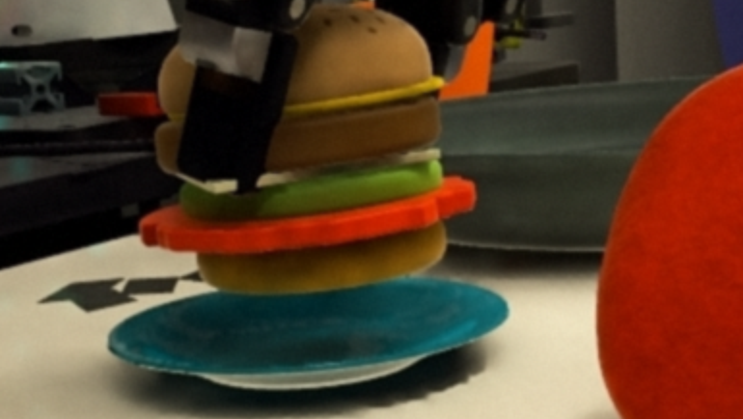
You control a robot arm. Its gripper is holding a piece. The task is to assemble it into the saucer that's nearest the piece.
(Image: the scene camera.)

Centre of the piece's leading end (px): (322, 272)
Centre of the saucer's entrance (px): (307, 318)
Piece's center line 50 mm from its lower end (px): (302, 70)
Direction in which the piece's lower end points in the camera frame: [0.10, 0.98, 0.16]
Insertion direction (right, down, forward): [0.08, 0.98, 0.19]
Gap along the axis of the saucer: 10.9 mm
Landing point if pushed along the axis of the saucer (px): (326, 315)
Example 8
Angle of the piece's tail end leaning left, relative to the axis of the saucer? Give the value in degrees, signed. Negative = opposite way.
1
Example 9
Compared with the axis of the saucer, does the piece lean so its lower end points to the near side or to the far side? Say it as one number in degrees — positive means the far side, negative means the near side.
-1
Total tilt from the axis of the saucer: 2°
